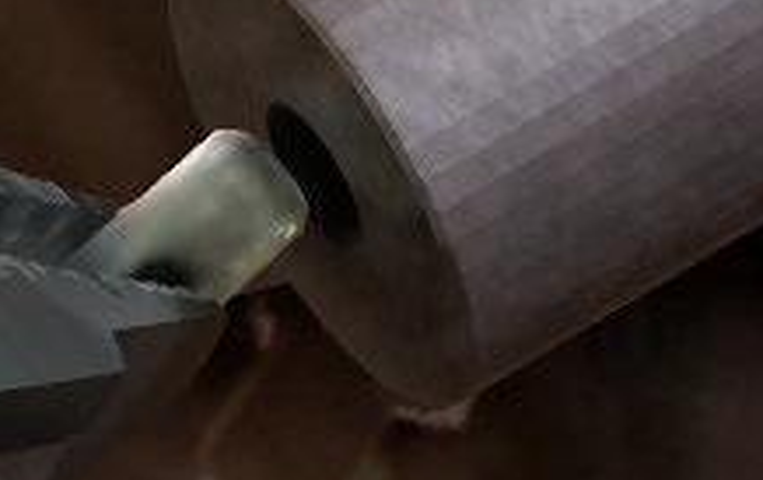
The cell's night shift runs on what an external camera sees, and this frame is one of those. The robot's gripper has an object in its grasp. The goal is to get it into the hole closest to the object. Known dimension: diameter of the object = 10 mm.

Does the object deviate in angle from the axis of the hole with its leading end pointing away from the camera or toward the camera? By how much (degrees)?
away, 0.7 degrees

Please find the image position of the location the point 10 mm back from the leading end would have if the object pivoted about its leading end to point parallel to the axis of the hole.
(143, 245)

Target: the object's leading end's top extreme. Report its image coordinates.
(223, 123)

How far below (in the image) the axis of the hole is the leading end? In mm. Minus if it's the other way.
-2

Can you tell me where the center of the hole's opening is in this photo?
(314, 178)

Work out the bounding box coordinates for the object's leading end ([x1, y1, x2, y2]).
[220, 123, 314, 224]

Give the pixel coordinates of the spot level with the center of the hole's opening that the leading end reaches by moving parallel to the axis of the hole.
(291, 159)

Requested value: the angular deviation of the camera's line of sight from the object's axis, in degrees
72.1 degrees

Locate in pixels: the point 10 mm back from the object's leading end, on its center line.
(161, 269)

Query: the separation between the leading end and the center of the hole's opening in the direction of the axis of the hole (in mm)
2 mm

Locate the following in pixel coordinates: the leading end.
(267, 173)
